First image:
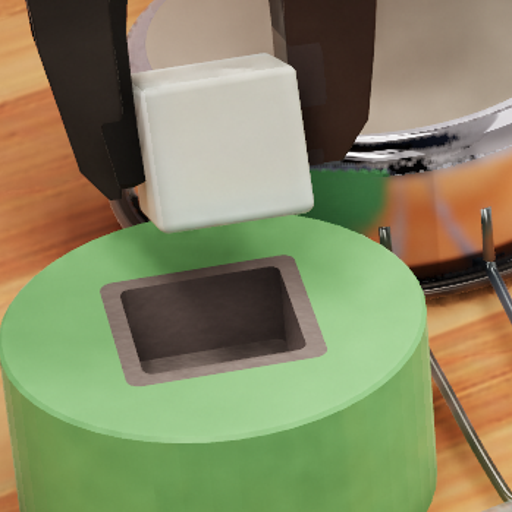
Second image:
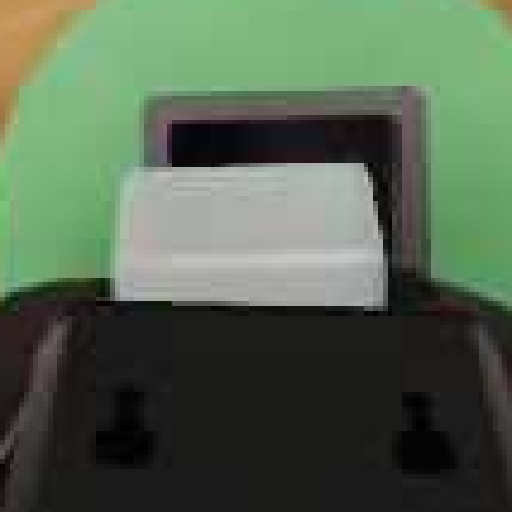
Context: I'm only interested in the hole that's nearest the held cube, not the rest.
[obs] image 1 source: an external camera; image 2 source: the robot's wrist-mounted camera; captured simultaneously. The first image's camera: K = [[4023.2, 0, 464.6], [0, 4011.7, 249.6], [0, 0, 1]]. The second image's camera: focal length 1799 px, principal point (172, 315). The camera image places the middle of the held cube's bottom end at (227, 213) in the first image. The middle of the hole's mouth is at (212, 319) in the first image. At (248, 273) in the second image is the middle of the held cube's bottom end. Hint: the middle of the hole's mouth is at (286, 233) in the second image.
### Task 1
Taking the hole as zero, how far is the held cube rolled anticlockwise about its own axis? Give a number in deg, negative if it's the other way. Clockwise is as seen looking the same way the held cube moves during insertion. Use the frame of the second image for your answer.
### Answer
1

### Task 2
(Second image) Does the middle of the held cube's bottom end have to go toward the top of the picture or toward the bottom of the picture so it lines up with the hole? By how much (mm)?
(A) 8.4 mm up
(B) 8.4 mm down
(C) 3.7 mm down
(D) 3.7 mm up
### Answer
D

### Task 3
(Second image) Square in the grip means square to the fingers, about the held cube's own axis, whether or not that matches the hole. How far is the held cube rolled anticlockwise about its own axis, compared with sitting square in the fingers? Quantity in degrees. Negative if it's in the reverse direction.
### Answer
4

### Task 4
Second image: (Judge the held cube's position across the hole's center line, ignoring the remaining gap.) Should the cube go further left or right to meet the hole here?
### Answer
right

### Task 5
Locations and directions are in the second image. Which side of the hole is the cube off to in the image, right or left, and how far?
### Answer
Left, 4.4 mm

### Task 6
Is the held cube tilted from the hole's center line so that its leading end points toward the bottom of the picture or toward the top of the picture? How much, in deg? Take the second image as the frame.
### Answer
up, 22 degrees

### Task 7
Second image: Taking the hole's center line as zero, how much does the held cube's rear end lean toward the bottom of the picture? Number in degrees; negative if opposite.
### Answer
22
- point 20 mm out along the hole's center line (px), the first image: (201, 212)
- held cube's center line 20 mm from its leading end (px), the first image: (211, 90)
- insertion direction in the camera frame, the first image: [0.05, 0.85, 0.52]
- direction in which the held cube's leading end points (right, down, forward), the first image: [0.12, 0.98, 0.17]
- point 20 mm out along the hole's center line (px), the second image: (292, 238)
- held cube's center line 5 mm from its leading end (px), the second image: (248, 293)
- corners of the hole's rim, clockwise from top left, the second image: (166, 120), (401, 112), (406, 346), (173, 352)
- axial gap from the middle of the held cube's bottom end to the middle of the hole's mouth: 16.9 mm
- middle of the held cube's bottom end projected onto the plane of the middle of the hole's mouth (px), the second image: (247, 266)
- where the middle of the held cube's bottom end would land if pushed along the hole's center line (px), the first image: (235, 303)
